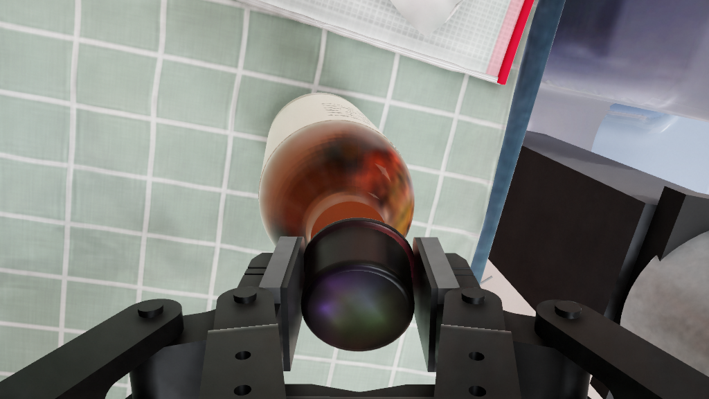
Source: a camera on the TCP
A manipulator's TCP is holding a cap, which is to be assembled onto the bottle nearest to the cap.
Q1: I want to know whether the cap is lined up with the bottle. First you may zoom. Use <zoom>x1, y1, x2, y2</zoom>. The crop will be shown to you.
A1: <zoom>270, 140, 490, 360</zoom>
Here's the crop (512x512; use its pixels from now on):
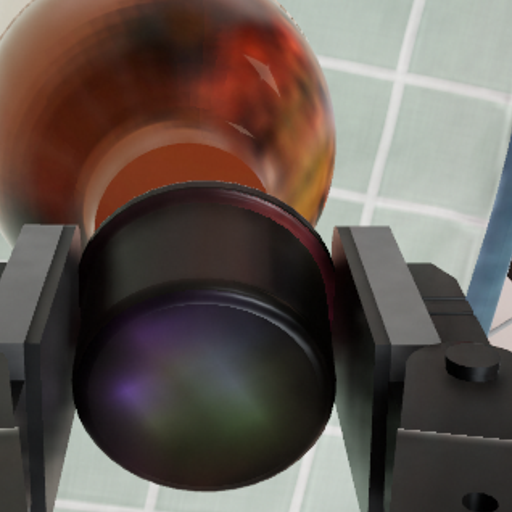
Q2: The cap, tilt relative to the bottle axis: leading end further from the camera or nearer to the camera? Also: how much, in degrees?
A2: Nearer, 8 degrees
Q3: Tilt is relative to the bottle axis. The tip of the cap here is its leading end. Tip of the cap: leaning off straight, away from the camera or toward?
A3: Toward
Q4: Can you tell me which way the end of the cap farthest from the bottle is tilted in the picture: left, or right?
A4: Left
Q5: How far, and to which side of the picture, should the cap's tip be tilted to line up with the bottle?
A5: 11° to the left
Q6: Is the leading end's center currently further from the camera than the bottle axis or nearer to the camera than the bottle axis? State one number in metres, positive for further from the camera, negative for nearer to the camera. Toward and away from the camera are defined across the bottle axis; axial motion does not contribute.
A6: 0.000
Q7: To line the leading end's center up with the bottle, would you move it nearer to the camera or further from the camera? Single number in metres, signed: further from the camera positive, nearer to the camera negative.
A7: 0.000
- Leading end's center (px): [206, 292]
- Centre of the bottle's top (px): [184, 229]
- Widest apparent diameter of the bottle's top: 180 px
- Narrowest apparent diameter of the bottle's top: 166 px
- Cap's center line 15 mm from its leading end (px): [204, 365]
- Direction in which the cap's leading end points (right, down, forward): [0.03, -0.47, 0.88]
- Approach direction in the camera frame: [-0.12, -0.29, 0.95]
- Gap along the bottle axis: 0.022 m
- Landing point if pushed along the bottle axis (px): [187, 229]
